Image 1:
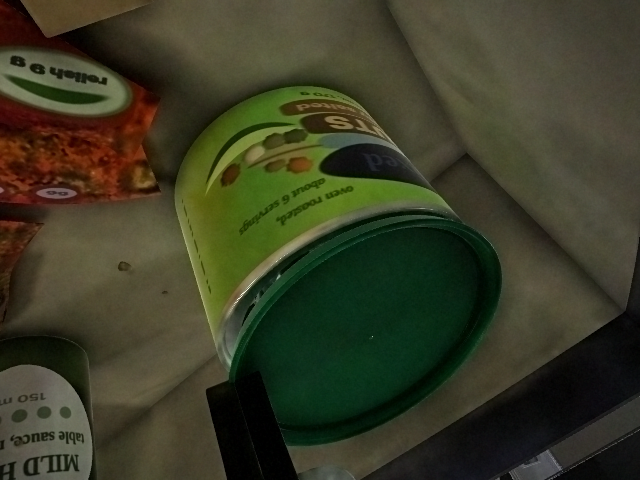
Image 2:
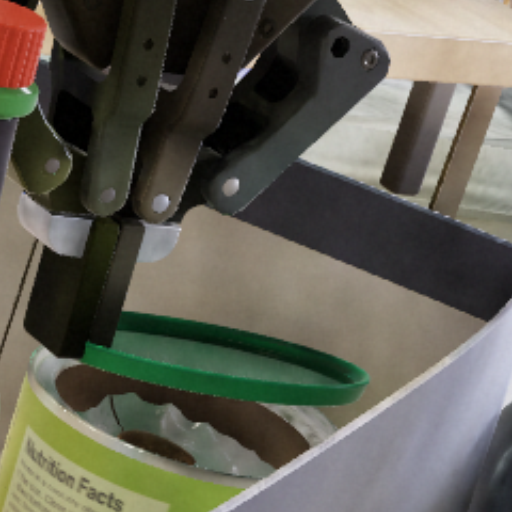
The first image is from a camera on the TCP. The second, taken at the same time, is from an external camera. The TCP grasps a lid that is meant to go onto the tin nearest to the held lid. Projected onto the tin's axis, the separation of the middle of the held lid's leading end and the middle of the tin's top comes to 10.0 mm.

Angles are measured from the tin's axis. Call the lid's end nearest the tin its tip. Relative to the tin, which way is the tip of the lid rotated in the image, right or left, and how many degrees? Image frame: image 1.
Left, 5 degrees

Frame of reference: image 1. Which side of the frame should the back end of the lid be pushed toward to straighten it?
Left

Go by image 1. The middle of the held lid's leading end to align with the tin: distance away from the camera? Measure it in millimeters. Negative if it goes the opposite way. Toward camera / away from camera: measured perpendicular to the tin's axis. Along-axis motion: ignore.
+1.0

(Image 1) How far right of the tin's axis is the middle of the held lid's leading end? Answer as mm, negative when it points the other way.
+0.7

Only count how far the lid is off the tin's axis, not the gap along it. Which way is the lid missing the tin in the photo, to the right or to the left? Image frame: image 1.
It's missing it to the right.

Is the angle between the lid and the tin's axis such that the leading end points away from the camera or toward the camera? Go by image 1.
Away

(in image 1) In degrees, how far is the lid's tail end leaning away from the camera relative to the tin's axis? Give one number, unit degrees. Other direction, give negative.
-11
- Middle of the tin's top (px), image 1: (353, 311)
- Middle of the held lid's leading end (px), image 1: (369, 335)
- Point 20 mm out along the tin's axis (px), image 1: (383, 366)
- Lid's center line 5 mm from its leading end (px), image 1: (377, 347)
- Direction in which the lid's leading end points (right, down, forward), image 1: [-0.39, -0.54, 0.74]
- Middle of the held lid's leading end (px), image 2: (198, 367)
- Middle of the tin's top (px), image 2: (188, 403)
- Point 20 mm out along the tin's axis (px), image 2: (210, 334)
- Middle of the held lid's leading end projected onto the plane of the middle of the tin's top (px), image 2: (187, 401)
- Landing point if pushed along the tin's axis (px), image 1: (354, 308)

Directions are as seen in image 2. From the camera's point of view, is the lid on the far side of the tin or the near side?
The far side
